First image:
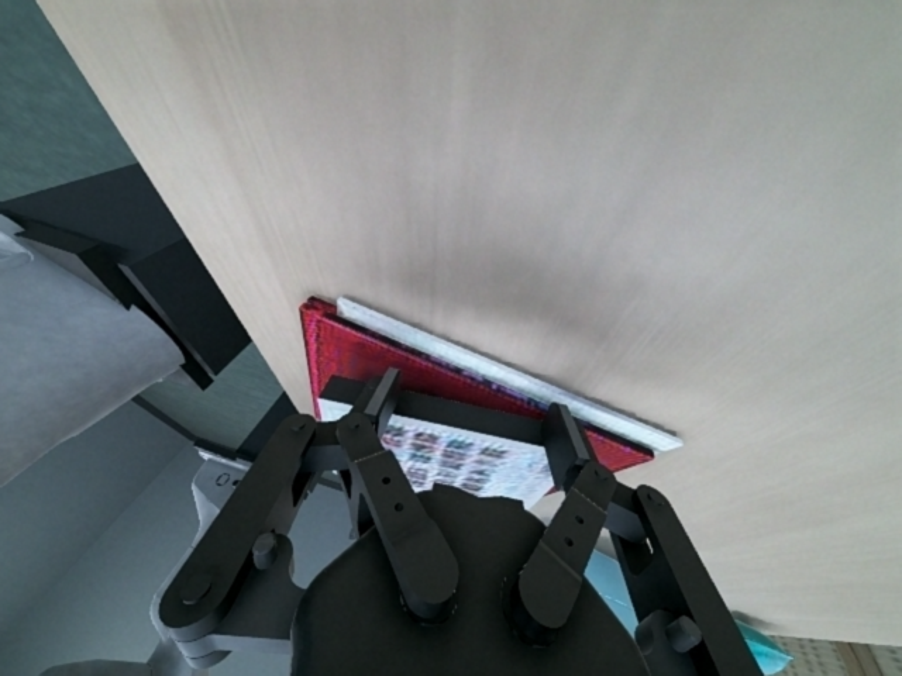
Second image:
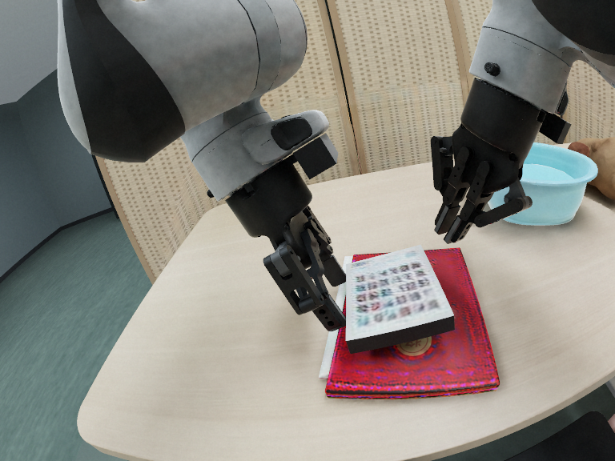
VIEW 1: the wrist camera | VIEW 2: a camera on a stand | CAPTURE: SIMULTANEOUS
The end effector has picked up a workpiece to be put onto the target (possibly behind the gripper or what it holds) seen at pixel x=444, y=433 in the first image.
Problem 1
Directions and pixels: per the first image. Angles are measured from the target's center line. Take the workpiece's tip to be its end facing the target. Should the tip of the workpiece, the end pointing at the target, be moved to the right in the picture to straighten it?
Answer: Yes
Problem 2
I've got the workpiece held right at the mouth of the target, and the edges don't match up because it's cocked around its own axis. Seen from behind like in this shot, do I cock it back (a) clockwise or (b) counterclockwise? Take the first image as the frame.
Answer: a
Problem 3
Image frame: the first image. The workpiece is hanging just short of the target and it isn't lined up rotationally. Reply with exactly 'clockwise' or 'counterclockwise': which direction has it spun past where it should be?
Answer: counterclockwise
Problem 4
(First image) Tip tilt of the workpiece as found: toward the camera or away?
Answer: As found, the tip is tilted 6° away from the camera.
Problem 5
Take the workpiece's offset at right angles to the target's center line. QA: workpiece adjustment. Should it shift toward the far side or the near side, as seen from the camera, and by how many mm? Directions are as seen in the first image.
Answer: Far side, 18 mm
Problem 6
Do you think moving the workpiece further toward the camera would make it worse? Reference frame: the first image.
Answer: Yes
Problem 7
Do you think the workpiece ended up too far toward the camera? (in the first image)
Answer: Yes
